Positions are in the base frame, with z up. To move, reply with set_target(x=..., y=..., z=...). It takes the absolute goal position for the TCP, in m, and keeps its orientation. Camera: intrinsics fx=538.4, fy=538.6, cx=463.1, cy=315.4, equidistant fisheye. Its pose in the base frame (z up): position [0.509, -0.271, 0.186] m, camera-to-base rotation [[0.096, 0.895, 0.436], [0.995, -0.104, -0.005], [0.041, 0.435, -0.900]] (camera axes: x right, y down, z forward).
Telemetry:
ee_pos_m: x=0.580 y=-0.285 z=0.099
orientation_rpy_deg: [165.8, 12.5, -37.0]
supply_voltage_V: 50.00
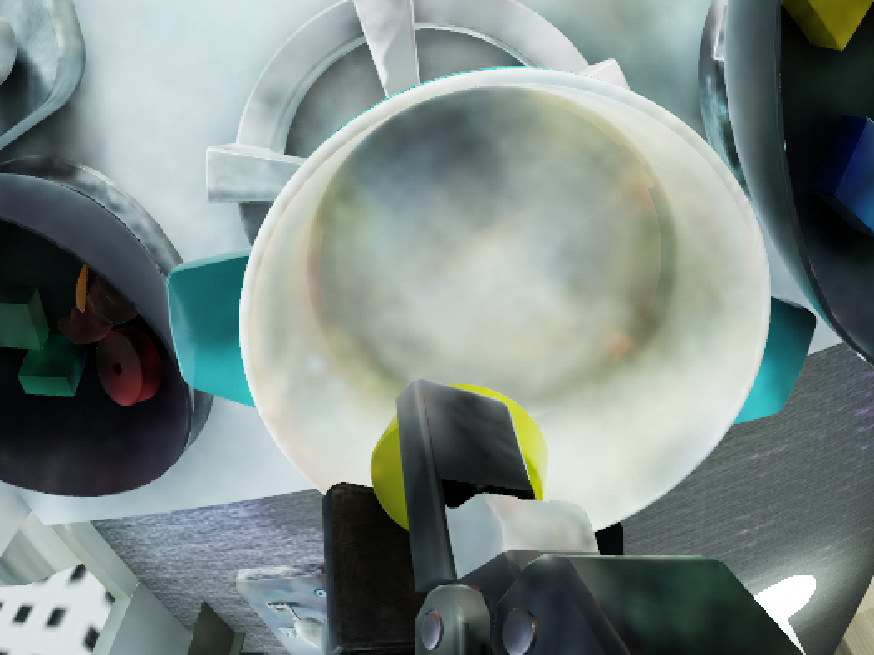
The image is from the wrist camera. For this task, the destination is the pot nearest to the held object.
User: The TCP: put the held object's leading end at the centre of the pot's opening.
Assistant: set_target(x=0.563, y=-0.272, z=0.093)
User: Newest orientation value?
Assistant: [165.8, 12.5, -37.0]
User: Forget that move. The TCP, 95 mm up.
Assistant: set_target(x=0.580, y=-0.285, z=0.194)
